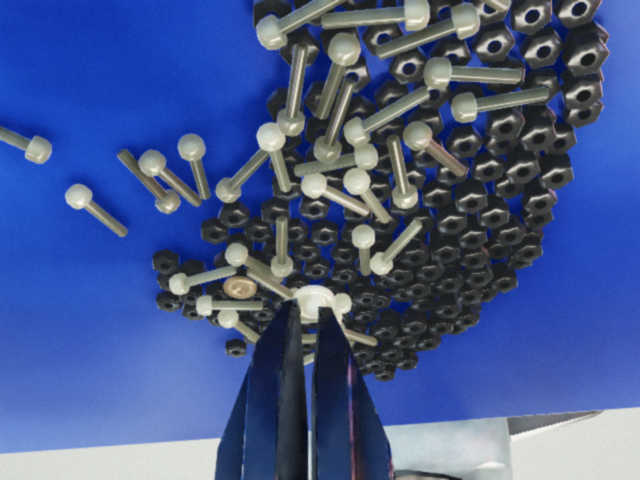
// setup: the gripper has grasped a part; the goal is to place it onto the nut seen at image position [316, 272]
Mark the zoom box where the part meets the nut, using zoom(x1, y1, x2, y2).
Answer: zoom(260, 210, 410, 360)
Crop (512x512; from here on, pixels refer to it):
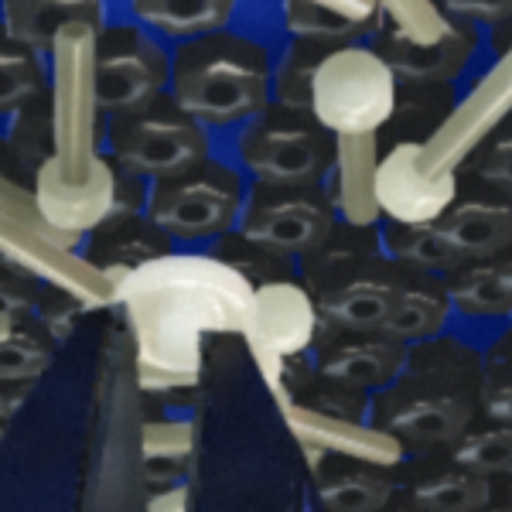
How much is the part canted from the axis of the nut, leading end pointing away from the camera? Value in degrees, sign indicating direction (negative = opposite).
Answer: 8
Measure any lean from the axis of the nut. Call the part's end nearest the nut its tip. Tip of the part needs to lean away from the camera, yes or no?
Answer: No
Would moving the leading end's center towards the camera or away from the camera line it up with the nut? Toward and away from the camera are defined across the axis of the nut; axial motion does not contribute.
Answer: Away
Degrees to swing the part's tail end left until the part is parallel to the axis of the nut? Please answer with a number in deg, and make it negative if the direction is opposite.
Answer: -2
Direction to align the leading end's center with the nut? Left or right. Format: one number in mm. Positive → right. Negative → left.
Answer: 0.6
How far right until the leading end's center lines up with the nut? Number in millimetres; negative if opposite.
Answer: 0.6
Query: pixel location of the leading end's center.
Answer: (185, 307)
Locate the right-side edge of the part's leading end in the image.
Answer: (257, 309)
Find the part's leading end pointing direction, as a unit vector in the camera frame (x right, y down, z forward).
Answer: [0.03, -0.64, 0.77]
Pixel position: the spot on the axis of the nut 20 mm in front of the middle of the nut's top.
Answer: (192, 407)
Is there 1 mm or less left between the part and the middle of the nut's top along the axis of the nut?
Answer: No
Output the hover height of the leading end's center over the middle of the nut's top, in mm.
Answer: 14.1 mm
